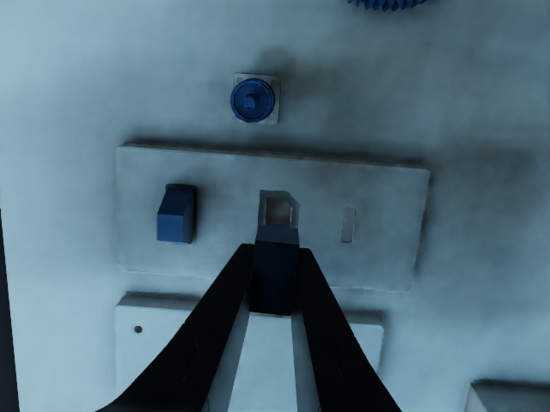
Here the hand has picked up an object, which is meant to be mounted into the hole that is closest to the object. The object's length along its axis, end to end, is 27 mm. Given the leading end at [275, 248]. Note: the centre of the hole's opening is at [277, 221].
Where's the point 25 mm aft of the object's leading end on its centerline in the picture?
[273, 276]

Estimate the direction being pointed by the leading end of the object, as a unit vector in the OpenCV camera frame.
[0.03, -0.22, 0.98]

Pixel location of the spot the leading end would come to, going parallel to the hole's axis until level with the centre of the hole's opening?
[277, 225]

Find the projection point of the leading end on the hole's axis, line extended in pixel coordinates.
[276, 243]

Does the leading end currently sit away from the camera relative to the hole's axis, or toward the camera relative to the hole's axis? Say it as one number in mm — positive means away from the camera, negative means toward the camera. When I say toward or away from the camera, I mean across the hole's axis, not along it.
1.8

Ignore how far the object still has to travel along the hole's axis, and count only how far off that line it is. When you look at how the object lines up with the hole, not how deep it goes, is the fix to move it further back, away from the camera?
No

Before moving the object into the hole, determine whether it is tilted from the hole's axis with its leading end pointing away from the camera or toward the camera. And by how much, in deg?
away, 3°

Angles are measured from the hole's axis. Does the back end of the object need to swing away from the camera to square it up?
Yes
